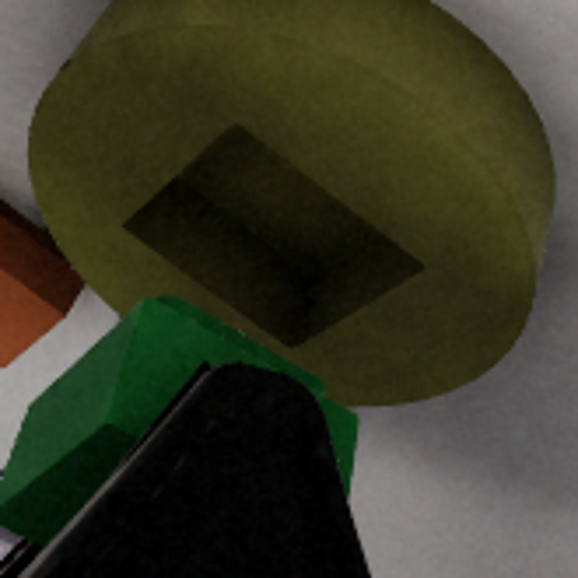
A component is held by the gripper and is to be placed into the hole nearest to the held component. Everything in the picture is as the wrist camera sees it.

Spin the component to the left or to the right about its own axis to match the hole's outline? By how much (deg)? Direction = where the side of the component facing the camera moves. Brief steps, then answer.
Across its leading end, its midline runs from [110, 335] to [276, 427]
Matched to the hole, that would run from [111, 334] to [276, 428]
So it's rolled about 0°
So: 0°

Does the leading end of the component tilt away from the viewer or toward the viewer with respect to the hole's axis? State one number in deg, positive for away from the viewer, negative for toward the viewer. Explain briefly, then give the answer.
Leading end at [195, 383]
10 mm back along its center line: [179, 443]
If it were straight, that would be at [166, 443]
The difference has a component of 4.3 px toward the viewer
At about 3.6 px/mm, that's 4.3 / 3.6 = 1.2 mm
Its back end leans asin(1.2 / 10) = 7° that way, so its leading end points away from the viewer
So: +7

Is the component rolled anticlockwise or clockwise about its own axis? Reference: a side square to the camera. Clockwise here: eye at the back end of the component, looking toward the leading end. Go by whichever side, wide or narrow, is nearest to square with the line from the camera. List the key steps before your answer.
Across its leading end, its midline runs from [110, 335] to [276, 427]
Square to the camera, that would run from [98, 358] to [293, 407]
So it's rolled about 24° clockwise
So: clockwise

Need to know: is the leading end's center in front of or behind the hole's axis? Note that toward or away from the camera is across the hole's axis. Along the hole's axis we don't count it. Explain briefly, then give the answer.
Leading end at [195, 383], hole at [266, 247]
Gap along the axis ≈ 22.1 mm
Pushed straight in, it lands at [253, 263]
Its miss has a component of 20.6 px away from the viewer
Scale that way ≈ 4.31 px/mm
Offset = 20.6 / 4.31 = 4.8 mm
So: behind

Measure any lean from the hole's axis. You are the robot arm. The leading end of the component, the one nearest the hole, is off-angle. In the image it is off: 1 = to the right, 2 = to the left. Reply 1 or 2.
2

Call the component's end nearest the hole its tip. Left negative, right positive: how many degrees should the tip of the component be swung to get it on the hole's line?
9°
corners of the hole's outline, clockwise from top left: [120, 226], [235, 121], [427, 267], [291, 350]
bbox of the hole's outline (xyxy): [120, 121, 427, 350]
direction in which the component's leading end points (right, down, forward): [0.19, -0.54, 0.82]
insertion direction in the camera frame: [0.37, -0.57, 0.73]
